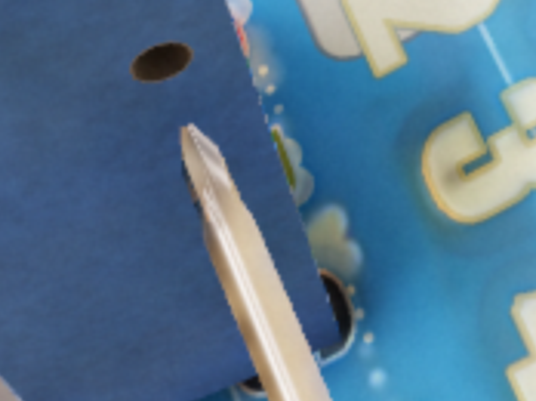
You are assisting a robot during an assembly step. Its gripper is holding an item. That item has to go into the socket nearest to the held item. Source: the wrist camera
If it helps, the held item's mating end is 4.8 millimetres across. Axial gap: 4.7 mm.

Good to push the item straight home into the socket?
No. Swing the item's tail end 3° left and 5° towards the camera, pivoting on its leading end. Shift the item 4.4 mm towards the camera. Then guide it straight in.
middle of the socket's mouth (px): (161, 62)
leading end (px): (186, 127)
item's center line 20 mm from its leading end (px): (268, 326)
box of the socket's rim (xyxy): [132, 43, 190, 80]
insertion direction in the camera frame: [-0.34, -0.74, 0.58]
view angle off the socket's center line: 56°
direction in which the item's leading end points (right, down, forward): [-0.39, -0.78, 0.50]
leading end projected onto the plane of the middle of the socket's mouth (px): (171, 86)
